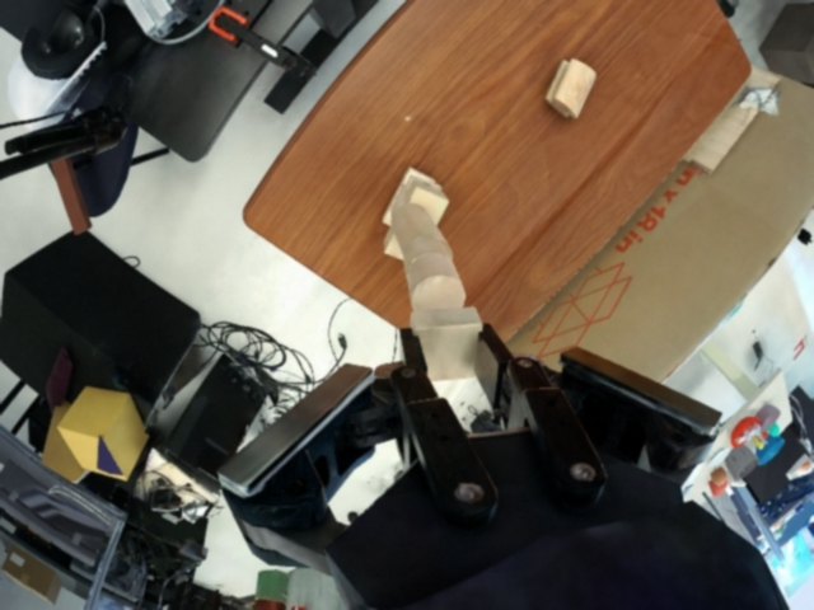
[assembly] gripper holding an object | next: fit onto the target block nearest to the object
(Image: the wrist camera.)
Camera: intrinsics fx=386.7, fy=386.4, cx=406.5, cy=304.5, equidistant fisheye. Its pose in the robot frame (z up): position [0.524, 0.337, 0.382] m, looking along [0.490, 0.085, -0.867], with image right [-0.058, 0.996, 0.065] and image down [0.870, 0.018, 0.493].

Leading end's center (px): x=441, y=335
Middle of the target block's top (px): x=438, y=299
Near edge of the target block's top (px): x=431, y=275
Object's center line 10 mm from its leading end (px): x=445, y=348
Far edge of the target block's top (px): x=444, y=322
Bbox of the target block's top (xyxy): [411, 274, 465, 323]
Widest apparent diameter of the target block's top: 55 px
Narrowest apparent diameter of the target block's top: 47 px
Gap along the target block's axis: 28.6 mm
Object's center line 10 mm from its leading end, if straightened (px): x=445, y=348
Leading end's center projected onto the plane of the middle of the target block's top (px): x=434, y=304

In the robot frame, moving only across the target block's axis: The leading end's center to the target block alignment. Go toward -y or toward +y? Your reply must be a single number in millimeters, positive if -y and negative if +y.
-2.0

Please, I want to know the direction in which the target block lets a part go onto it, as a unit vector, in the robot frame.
[0.00, 0.00, -1.00]

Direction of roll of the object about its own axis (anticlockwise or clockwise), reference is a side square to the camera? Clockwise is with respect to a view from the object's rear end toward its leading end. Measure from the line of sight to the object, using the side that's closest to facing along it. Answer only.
Clockwise

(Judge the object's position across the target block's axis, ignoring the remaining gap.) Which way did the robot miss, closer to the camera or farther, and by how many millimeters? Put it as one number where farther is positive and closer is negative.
+2.3 mm

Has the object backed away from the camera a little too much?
Yes

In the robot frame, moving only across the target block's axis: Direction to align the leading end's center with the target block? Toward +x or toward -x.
-x

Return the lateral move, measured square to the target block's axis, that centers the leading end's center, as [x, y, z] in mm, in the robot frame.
[-3.1, 2.0, 0.0]

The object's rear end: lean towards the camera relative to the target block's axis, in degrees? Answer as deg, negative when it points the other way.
-1
